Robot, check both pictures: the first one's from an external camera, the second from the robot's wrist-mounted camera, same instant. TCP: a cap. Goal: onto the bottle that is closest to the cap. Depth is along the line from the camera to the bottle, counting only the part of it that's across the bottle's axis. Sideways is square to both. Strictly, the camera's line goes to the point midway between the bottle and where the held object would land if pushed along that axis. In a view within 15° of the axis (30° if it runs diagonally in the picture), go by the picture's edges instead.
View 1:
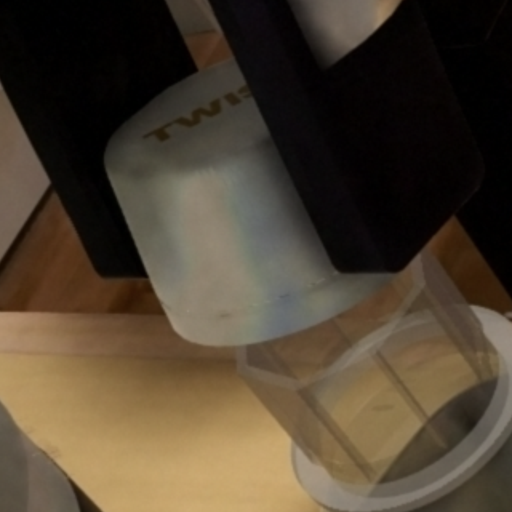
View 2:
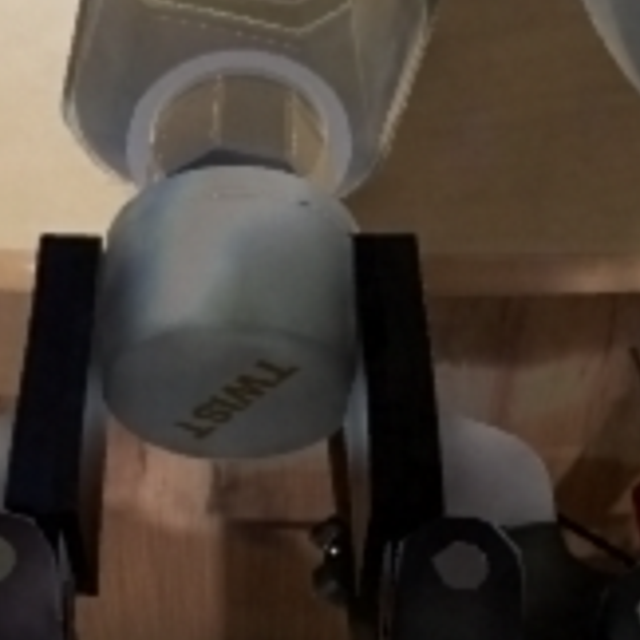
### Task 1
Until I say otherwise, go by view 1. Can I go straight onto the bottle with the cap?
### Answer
No. Swing the cap's rear end 12° left and 10° toward the camera, pivoting on its leading end. Then slide it straight on.
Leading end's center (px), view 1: (299, 266)
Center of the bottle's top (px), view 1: (326, 299)
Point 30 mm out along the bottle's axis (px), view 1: (190, 121)
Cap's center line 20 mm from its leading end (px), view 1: (231, 115)
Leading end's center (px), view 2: (232, 254)
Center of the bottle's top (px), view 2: (234, 228)
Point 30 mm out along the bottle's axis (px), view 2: (226, 379)
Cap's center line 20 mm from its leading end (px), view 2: (230, 388)
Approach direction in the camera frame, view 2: [0.02, -0.41, 0.91]
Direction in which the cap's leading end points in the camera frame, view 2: [0.01, -0.64, 0.77]
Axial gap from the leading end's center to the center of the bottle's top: 6.3 mm
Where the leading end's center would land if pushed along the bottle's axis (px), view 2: (234, 226)
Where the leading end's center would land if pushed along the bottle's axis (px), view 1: (326, 301)

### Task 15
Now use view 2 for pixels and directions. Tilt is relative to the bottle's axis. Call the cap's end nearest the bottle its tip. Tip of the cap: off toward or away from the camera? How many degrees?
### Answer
Toward, 16°

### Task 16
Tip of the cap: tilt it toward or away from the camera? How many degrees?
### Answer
Away, 16°
